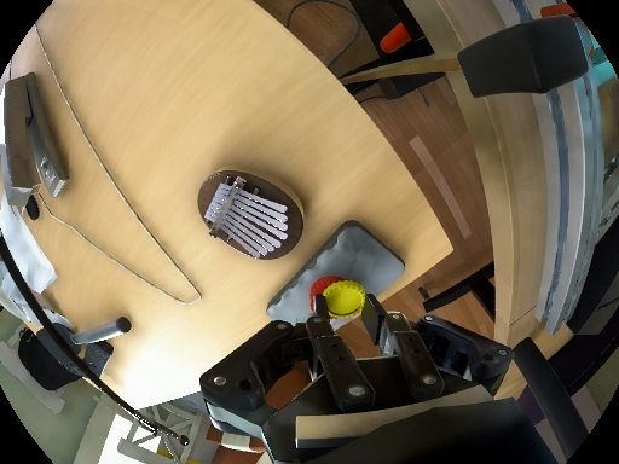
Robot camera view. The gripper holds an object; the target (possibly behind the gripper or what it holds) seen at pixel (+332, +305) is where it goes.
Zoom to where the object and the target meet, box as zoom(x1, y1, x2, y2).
zoom(280, 200, 410, 330)
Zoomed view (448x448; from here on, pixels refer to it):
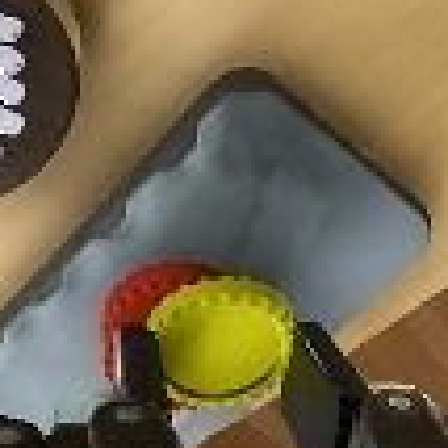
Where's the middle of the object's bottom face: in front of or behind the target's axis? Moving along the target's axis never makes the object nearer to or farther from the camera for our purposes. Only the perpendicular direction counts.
In front
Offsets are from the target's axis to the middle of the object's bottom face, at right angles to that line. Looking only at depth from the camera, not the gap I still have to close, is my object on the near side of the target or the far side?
It's on the near side.
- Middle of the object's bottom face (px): (218, 335)
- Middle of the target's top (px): (179, 363)
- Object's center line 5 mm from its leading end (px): (221, 352)
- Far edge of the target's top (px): (188, 412)
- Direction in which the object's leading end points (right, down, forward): [-0.02, -0.45, 0.89]
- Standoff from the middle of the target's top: 0 mm
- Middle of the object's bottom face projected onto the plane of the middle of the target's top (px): (218, 334)
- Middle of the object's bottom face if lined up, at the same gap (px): (179, 364)
